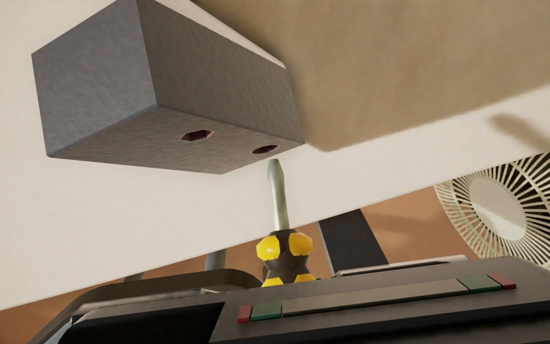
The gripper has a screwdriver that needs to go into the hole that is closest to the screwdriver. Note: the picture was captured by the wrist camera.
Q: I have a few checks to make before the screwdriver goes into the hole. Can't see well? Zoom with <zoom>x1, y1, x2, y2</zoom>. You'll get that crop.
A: <zoom>150, 90, 320, 260</zoom>
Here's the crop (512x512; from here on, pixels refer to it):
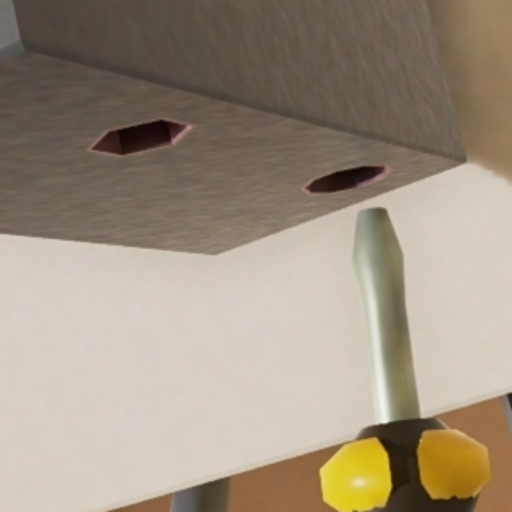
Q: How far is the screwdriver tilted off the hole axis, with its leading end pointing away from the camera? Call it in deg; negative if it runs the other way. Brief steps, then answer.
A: If it were straight, the screwdriver would be seen about 77° from end-on
It's seen about 76° from end-on
Its tail end leans 77 - 76 = 1° nearer to the camera, so its leading end points further from the camera
Answer: 1
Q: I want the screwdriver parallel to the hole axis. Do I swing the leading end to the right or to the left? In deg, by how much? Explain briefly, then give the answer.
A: Leading end at [371, 211]
20 mm back along its center line: [397, 403]
If it were straight, that would be at [417, 400]
The difference has a component of 20.7 px to the left
At about 9.97 px/mm, that's 20.7 / 9.97 = 2.1 mm
Its tail end leans asin(2.1 / 20) = 6° that way, so its leading end points to the right
Answer: left, 6°
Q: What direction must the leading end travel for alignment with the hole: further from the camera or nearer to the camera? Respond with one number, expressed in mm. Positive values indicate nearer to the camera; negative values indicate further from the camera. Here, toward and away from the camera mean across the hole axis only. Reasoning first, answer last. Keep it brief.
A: Leading end at [371, 211], hole at [347, 179]
Gap along the axis ≈ 3.8 mm
Pushed straight in, it lands at [363, 176]
Its miss has a component of 0.6 px further from the camera
Scale that way ≈ 2.32 px/mm
Offset = 0.6 / 2.32 = 0.3 mm
Answer: 0.3
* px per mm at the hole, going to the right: 9.7
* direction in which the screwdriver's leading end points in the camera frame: [-0.13, -0.97, 0.22]
